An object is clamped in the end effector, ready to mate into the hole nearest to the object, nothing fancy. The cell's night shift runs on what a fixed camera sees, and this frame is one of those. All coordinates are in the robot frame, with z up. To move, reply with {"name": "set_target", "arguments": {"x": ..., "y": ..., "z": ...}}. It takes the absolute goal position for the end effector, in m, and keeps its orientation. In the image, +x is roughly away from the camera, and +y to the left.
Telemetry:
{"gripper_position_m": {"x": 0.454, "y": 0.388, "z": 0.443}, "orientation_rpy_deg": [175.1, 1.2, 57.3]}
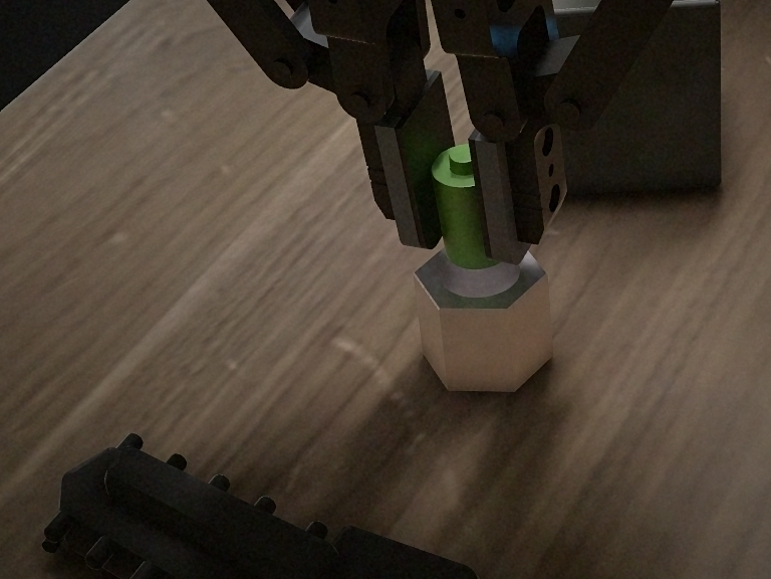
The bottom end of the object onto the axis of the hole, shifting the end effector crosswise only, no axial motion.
{"name": "set_target", "arguments": {"x": 0.450, "y": 0.389, "z": 0.443}}

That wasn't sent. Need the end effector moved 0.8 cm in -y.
{"name": "set_target", "arguments": {"x": 0.454, "y": 0.380, "z": 0.443}}
